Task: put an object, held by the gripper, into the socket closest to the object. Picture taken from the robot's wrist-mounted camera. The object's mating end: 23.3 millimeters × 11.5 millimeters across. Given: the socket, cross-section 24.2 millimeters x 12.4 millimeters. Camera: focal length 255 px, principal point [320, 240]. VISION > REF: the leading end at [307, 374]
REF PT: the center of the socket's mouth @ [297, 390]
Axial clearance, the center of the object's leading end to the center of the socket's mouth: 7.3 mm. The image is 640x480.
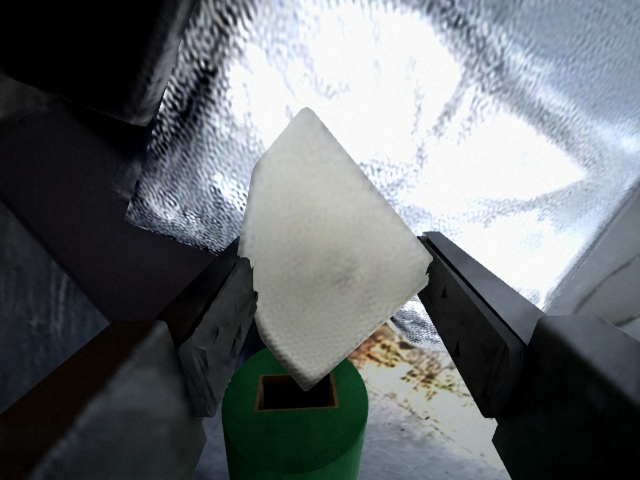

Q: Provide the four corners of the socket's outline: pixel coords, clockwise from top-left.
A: [262, 376], [330, 373], [335, 406], [257, 410]
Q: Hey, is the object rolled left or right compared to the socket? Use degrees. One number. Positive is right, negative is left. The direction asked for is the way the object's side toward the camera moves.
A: -7
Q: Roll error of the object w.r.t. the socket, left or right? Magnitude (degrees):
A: 7° left
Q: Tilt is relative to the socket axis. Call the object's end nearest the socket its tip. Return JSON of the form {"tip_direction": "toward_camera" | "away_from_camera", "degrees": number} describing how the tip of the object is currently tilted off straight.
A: {"tip_direction": "away_from_camera", "degrees": 3}
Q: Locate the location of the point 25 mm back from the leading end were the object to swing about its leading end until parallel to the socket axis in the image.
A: [309, 310]
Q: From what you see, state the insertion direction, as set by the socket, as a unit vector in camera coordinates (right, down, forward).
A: [-0.04, 0.94, 0.35]
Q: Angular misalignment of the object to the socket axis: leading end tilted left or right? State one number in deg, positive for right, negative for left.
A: 0
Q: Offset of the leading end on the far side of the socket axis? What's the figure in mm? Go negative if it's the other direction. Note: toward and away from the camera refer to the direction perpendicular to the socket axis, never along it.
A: 0
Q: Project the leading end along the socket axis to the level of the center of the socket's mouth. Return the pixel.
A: [306, 391]
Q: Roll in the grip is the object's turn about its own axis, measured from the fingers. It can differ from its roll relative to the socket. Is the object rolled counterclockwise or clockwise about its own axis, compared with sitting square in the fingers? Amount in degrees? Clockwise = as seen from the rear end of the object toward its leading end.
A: 0°
